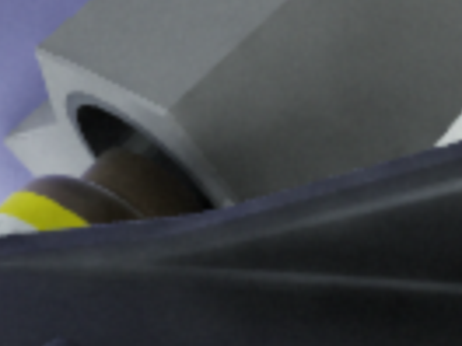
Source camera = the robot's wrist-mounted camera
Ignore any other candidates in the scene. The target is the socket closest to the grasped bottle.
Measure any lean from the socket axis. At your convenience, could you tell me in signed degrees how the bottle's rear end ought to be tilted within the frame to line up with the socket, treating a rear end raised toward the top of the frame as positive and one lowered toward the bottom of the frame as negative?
+4°

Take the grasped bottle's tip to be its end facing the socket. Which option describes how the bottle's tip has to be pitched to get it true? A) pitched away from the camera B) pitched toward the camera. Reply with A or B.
B

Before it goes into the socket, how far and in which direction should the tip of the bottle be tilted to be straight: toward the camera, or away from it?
10° toward the camera

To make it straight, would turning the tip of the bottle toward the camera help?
Yes

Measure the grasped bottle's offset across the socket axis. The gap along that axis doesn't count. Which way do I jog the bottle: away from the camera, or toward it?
away

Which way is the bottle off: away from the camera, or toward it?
toward
